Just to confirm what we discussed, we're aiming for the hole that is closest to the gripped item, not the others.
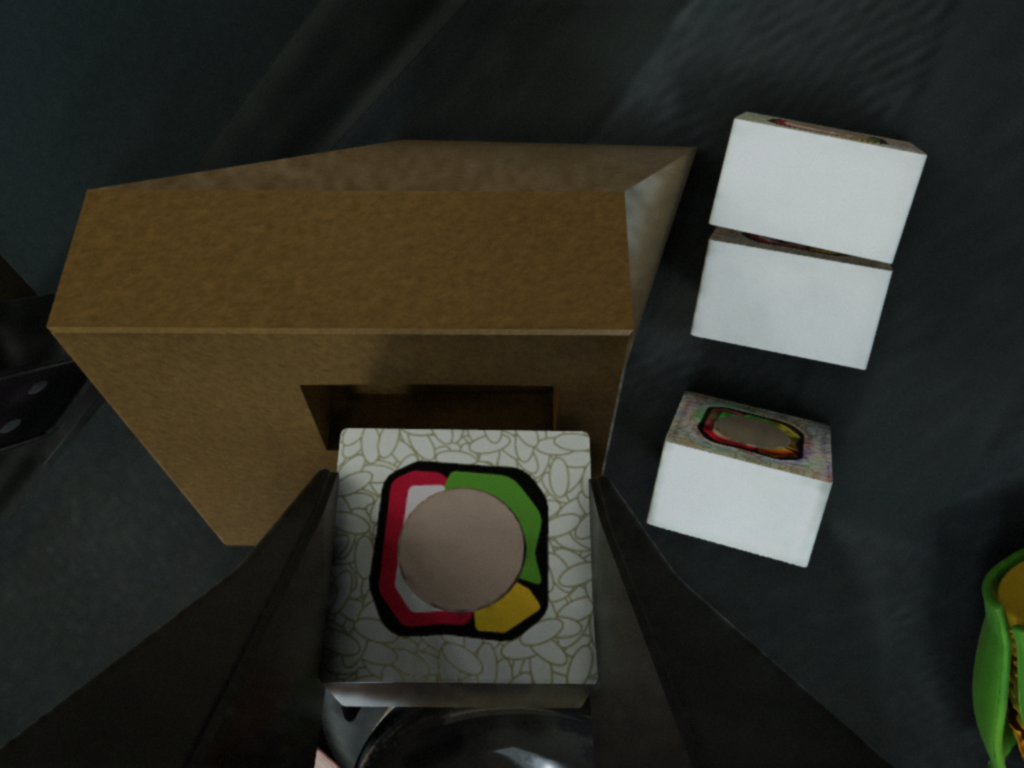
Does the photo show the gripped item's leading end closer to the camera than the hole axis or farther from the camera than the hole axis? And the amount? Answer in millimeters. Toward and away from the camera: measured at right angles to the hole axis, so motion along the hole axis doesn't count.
Farther, 2 mm
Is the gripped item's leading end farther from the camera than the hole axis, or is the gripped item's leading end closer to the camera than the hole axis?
Farther
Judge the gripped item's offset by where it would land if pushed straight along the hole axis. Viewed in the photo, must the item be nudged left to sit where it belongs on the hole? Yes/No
Yes
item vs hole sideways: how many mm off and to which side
5 mm, right
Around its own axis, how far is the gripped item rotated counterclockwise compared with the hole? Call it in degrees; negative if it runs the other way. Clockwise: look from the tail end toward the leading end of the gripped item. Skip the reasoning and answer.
-1
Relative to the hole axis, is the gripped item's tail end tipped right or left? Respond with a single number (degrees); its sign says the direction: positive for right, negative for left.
0
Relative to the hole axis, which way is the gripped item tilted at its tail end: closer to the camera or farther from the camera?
Farther
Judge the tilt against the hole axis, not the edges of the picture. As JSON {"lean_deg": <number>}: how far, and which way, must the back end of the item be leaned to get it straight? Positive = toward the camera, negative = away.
{"lean_deg": 2}
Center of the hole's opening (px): (435, 420)
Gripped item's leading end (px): (466, 457)
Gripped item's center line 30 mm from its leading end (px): (461, 650)
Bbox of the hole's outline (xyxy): [298, 383, 559, 452]
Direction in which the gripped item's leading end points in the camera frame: [0.00, -0.89, 0.46]
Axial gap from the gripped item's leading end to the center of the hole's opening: 5 mm
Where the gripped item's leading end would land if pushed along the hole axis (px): (467, 426)
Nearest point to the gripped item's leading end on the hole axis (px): (433, 451)
